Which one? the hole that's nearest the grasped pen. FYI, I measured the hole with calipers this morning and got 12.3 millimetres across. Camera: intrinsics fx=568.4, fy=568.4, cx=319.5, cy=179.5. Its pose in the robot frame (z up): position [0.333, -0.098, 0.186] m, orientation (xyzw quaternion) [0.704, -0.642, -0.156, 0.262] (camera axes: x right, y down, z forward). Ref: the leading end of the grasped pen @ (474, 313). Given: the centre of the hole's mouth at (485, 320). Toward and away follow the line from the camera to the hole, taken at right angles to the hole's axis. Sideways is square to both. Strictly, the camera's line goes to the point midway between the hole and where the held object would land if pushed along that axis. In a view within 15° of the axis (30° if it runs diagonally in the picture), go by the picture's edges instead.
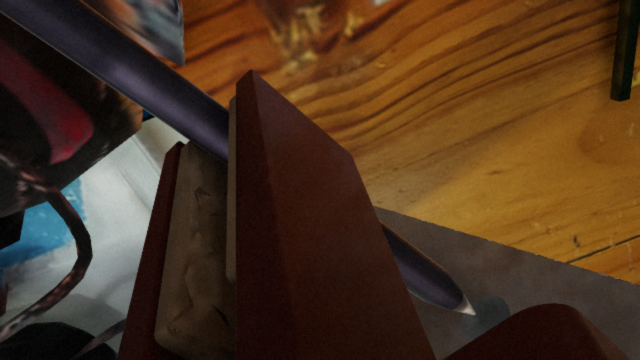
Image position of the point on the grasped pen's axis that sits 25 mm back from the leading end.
(408, 266)
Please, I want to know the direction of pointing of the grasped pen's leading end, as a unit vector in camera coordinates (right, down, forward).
[0.68, 0.50, 0.54]
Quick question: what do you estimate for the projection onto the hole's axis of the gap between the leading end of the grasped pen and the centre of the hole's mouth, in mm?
2.1
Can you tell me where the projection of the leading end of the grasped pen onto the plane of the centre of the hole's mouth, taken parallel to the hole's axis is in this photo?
(479, 317)
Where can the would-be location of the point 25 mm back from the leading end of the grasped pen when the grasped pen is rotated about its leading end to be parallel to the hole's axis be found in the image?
(407, 259)
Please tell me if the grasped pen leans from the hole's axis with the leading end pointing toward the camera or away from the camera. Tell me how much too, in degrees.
4° away
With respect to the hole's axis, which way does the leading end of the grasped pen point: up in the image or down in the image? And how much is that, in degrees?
2° up
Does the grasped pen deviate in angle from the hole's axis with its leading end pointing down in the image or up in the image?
Up
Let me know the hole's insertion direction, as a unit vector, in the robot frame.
[-0.64, -0.77, 0.00]
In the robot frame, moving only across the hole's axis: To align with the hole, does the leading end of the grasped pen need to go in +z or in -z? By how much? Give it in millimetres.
1.5 mm +z
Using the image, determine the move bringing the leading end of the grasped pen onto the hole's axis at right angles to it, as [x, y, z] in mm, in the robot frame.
[0.8, -0.6, 1.5]
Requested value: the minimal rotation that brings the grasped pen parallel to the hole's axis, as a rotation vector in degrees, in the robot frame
[-3, 3, -1]
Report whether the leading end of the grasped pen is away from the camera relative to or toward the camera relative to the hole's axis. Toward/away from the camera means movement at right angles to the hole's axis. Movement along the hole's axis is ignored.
Away
